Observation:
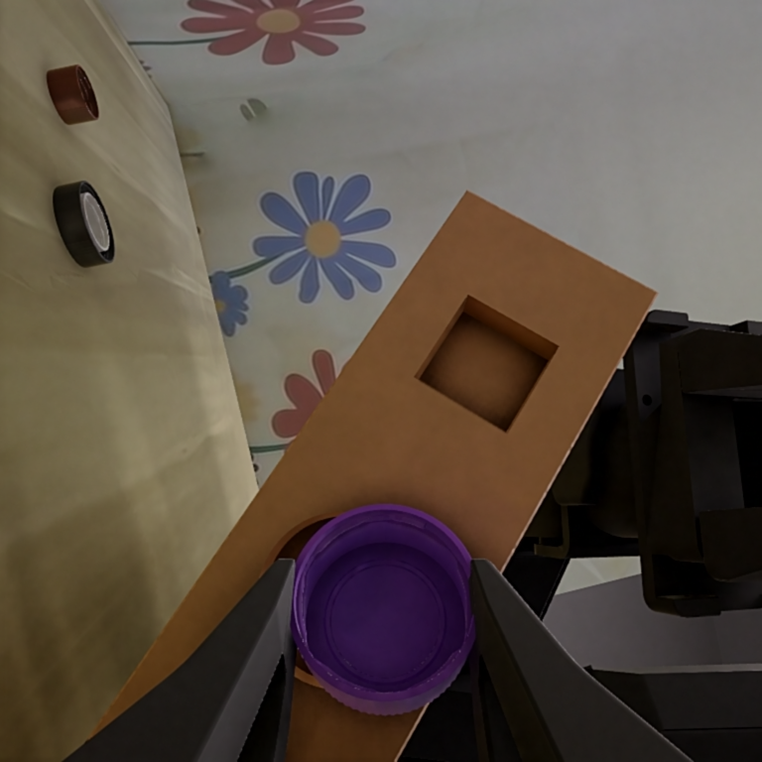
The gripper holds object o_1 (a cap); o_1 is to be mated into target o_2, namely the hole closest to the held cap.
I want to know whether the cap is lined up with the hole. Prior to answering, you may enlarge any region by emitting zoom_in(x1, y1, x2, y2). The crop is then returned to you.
zoom_in(230, 292, 700, 762)
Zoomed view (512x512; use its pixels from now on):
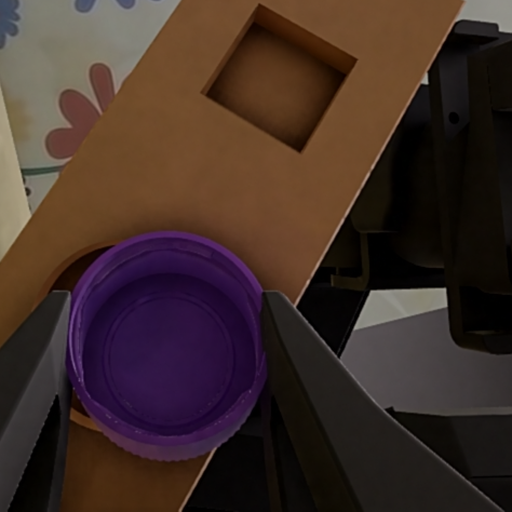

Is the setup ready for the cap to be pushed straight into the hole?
Not yet. Swing the cap's rear end 18 degrees toward the bottom of the picture, pivoting on its leading end. Shift the cap 9.1 mm left and 3.8 mm toward the top of the picture. Then guide it straight in.
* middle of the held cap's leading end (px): [168, 358]
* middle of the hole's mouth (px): [119, 332]
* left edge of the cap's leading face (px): [75, 358]
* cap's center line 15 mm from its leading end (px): [167, 332]
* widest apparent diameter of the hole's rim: 194 px
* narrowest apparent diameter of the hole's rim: 182 px
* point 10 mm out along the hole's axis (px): [115, 334]
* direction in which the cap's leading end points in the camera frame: [0.02, 0.57, 0.82]
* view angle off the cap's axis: 14 degrees

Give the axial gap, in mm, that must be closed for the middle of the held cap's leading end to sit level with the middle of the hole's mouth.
Hard to tell from nearly end-on: about 3 to 18 mm. A side view would settle it.
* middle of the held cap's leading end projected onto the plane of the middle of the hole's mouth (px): [168, 354]
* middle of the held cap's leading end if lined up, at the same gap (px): [115, 334]
